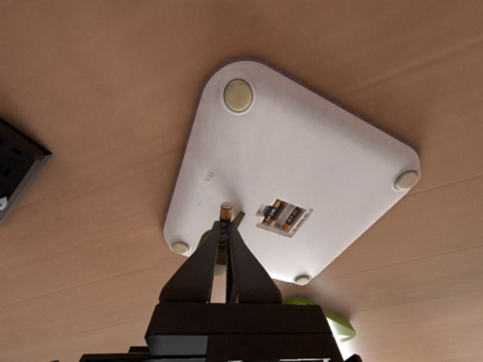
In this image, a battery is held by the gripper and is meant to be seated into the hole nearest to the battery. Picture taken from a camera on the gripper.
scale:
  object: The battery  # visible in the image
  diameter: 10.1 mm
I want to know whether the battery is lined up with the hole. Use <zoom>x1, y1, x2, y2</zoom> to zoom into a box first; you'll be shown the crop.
<zoom>160, 190, 260, 290</zoom>
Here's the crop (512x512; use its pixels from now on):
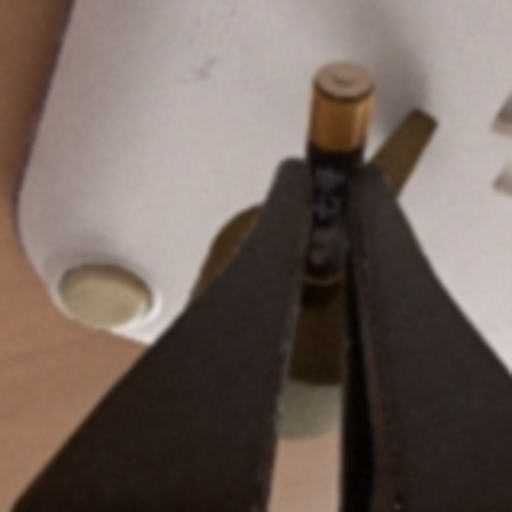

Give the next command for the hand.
Tilt the battery's rear end 14° to the right and 5° away from the viewer, pivoting on its leading end. Then push it straight in.
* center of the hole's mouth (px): x=311, y=281
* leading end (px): x=320, y=265
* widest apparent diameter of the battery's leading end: 54 px
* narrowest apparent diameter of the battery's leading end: 44 px
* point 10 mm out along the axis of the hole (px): x=330, y=246
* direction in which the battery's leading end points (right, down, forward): [-0.15, 0.87, 0.47]
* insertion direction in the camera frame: [-0.39, 0.81, 0.43]
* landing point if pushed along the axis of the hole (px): x=311, y=282
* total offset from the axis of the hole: 0 mm
